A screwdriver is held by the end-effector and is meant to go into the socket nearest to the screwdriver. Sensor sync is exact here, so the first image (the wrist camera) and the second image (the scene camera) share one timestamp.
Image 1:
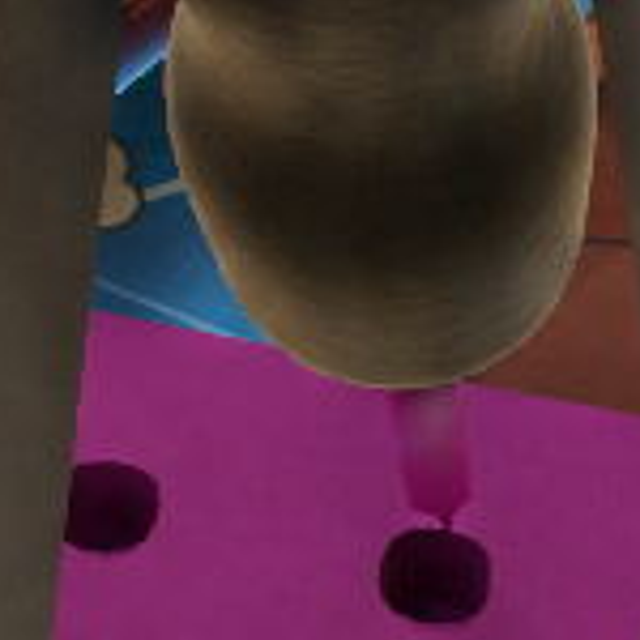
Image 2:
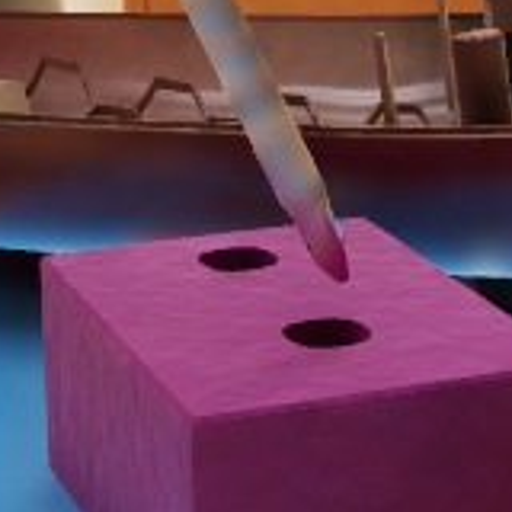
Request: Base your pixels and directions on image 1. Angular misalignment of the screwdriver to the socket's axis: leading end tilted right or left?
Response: Right

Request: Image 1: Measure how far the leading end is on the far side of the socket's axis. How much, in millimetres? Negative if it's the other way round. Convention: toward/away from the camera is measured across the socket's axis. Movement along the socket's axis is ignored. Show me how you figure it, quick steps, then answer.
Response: Image 1: leading end at (442, 514), socket at (435, 575)
Image 2: leading end at (344, 280), socket at (327, 332)
Let g be the gap along the axis, d the offset away from image 1's camera, and s the offset to the right in image 1
s ≈ 0.3 mm
In image 1 it looks 4.6 mm out along the axis: 0.57 g + 0.82 d = 4.6
In image 2 it looks 5.3 mm out along the axis: 0.94 g + 0.17 d - 0.29 s = 5.3
Solving: g = 5.4 mm, d = 1.9 mm
=> 1.9

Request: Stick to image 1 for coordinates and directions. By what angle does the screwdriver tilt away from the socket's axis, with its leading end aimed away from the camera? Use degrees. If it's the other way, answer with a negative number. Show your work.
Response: If it were straight, the screwdriver would be seen about 36° from end-on
It's seen about 11° from end-on
Its top leans 36 - 11 = 25° towards the camera, so its leading end points away from the camera
=> 25
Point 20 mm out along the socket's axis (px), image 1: (444, 413)
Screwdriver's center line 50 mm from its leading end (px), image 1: (418, 344)
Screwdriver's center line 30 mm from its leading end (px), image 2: (221, 27)
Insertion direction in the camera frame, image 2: [0.02, 0.97, 0.26]
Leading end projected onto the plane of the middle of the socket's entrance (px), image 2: (344, 330)
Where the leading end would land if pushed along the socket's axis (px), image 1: (439, 555)

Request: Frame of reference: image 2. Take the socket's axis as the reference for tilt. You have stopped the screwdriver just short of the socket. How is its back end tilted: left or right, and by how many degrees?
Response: Left, 23°

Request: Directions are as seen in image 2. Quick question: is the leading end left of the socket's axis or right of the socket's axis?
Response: Right

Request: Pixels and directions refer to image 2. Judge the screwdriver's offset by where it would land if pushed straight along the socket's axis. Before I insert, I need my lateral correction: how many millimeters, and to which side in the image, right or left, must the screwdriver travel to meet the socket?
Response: 1.8 mm, left

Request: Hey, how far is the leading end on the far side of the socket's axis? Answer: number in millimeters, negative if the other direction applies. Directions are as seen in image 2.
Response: 0.7

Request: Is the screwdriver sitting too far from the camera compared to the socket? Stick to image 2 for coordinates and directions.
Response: Yes
